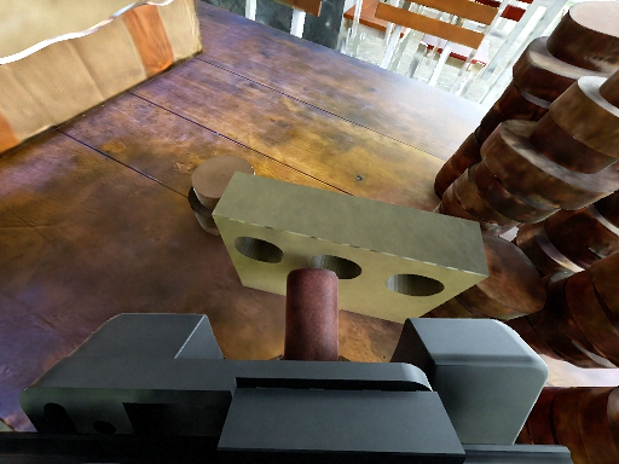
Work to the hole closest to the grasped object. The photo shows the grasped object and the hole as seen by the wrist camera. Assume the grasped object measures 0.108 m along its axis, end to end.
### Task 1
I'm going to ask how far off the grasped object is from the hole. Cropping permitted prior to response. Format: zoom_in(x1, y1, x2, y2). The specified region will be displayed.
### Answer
zoom_in(210, 230, 360, 380)
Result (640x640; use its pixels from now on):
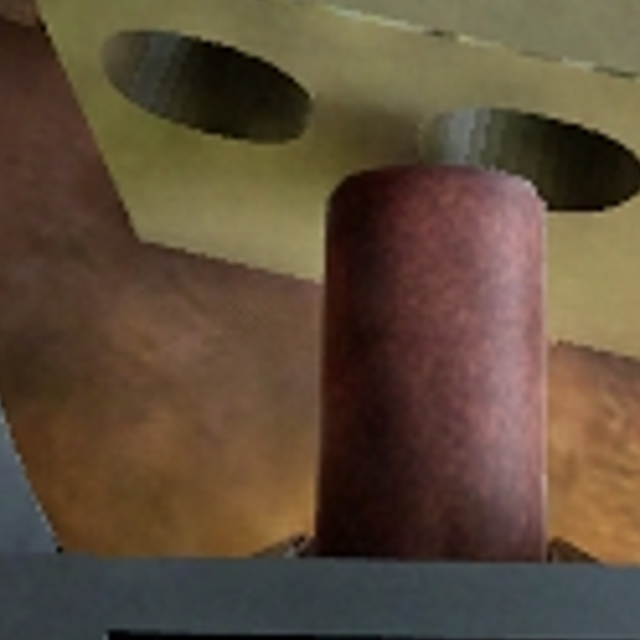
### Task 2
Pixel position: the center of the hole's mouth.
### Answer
(530, 164)
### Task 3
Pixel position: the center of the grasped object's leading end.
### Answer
(434, 177)
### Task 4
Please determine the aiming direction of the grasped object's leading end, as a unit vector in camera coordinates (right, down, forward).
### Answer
[0.02, -0.93, 0.36]
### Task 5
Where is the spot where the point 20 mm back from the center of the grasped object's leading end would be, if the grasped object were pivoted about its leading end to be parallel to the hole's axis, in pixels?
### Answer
(405, 305)
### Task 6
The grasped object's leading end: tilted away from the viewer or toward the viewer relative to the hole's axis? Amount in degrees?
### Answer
toward, 12.6 deg
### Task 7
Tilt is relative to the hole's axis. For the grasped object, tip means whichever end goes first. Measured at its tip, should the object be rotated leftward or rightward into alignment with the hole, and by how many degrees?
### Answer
Rightward, 11.6°
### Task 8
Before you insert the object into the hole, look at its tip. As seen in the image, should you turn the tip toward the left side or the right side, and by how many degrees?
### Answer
The right side, 11.6 degrees
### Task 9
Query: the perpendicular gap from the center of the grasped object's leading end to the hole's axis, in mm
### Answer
14 mm
